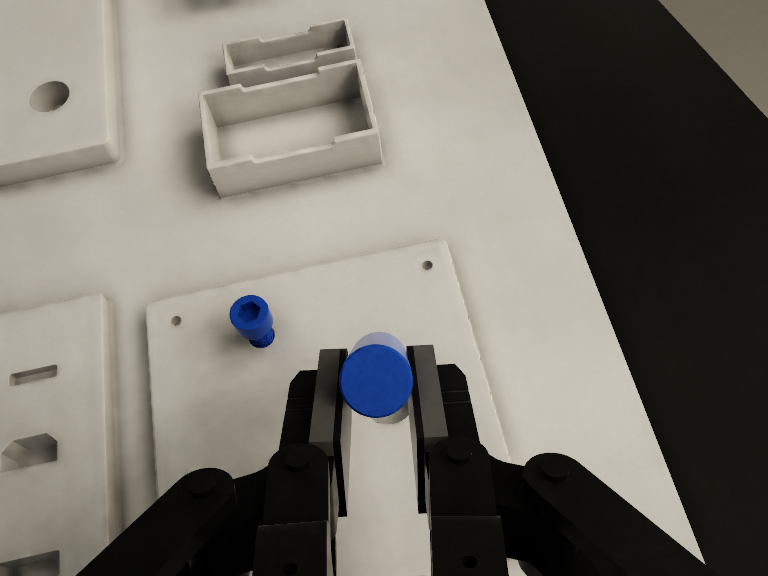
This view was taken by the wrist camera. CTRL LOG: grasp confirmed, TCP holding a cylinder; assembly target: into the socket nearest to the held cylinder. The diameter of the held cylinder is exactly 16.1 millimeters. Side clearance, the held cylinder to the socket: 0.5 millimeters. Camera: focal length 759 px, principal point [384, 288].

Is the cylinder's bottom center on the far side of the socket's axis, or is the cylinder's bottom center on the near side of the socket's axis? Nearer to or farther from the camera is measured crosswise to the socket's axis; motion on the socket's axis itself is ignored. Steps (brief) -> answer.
Bottom at [379, 360], socket at [388, 398]
Gap along the axis ≈ 35.9 mm
Pushed straight in, it lands at [388, 403]
Its miss has a component of 4.6 px to the near side
Scale that way ≈ 2.93 px/mm
Offset = 4.6 / 2.93 = 1.6 mm
So: near side
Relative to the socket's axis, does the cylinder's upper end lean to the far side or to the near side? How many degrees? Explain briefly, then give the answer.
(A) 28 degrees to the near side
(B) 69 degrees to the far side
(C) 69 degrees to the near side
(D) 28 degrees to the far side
Bottom at [379, 360]
30 mm back along its center line: [377, 371]
If it were straight, that would be at [369, 313]
The difference has a component of 52.7 px to the near side
At about 3.72 px/mm, that's 52.7 / 3.72 = 14.2 mm
Its upper end leans asin(14.2 / 30) = 28° that way, so its bottom points to the far side
So: A
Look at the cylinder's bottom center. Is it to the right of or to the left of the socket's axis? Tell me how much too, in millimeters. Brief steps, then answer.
Bottom at [379, 360], socket at [388, 398]
Gap along the axis ≈ 35.9 mm
Pushed straight in, it lands at [388, 403]
Its miss has a component of 1.0 px left
Scale that way ≈ 3.08 px/mm
Offset = 1.0 / 3.08 = 0.3 mm
So: left, 0.3 mm
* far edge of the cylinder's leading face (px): [372, 332]
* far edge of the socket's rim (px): [382, 374]
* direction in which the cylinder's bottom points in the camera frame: [0.01, 0.00, 1.00]
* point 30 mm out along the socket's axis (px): [380, 363]
